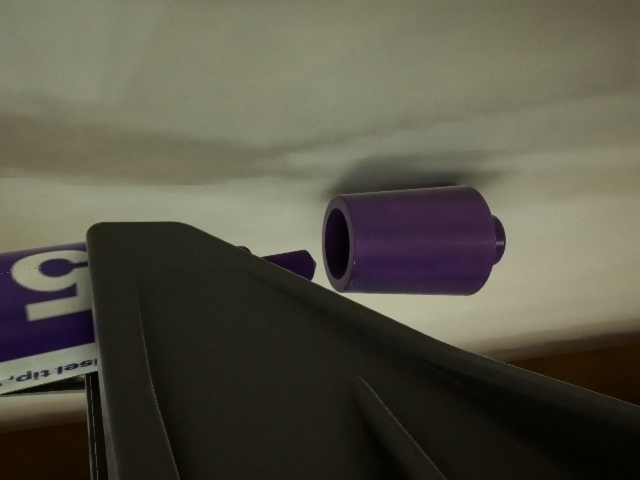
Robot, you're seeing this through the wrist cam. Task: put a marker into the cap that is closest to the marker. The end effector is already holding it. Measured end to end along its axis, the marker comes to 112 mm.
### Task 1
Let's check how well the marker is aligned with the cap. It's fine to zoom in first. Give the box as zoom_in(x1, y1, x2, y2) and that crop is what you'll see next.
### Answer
zoom_in(240, 170, 430, 360)
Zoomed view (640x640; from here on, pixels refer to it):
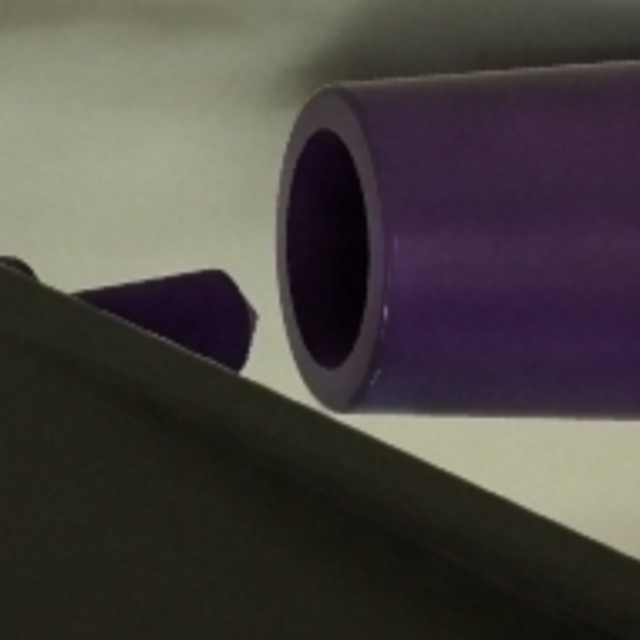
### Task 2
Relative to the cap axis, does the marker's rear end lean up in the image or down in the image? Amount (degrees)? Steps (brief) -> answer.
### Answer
Leading end at (259, 315)
10 mm back along its center line: (63, 351)
If it were straight, that would be at (44, 323)
The difference has a component of 28.0 px down in the image
At about 22.82 px/mm, that's 28.0 / 22.82 = 1.2 mm
Its rear end leans asin(1.2 / 10) = 7° that way, so its leading end points up in the image
Answer: down, 7 degrees
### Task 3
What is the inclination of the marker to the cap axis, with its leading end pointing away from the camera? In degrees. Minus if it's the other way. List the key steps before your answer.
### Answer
If it were straight, the marker would be seen about 72° from end-on
It's seen about 59° from end-on
Its rear end leans 72 - 59 = 13° toward the camera, so its leading end points away from the camera
Answer: 13
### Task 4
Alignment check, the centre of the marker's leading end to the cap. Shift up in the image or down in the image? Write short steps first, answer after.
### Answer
Leading end at (259, 315), cap at (325, 249)
Gap along the axis ≈ 3.4 mm
Pushed straight in, it lands at (328, 313)
Its miss has a component of 63.9 px down in the image
Scale that way ≈ 21.55 px/mm
Offset = 63.9 / 21.55 = 3.0 mm
Answer: up
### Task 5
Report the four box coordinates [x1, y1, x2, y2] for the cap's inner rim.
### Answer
[286, 128, 369, 369]
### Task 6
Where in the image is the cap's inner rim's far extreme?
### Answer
(286, 252)
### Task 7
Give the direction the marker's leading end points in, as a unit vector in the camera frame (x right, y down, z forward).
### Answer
[0.84, -0.14, 0.52]
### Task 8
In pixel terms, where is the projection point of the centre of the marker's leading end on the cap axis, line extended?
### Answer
(255, 251)
